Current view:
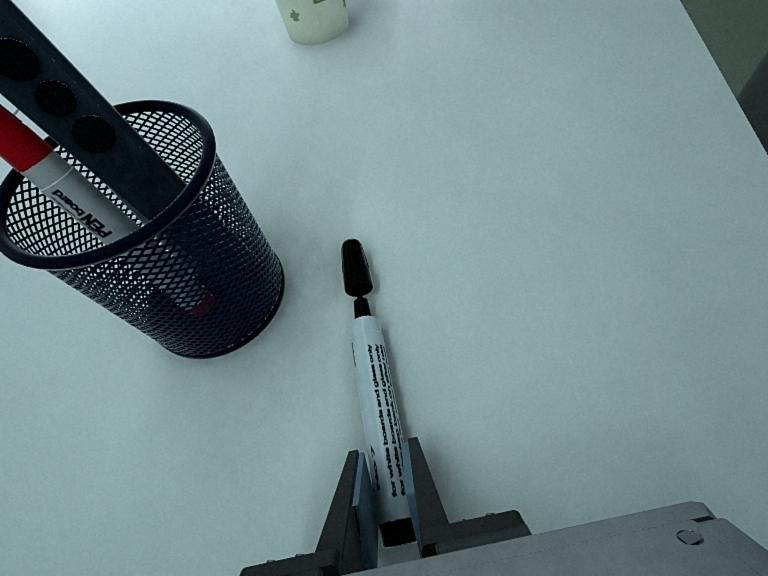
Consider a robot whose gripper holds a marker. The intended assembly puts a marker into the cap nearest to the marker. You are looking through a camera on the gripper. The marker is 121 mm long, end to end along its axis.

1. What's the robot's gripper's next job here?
It's lined up and straight, so slide it straight in.
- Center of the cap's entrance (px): (359, 289)
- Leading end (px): (359, 292)
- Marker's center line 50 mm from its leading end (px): (373, 376)
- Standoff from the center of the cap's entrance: 0.9 mm
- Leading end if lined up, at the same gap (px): (359, 290)
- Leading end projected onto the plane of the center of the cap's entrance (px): (358, 291)
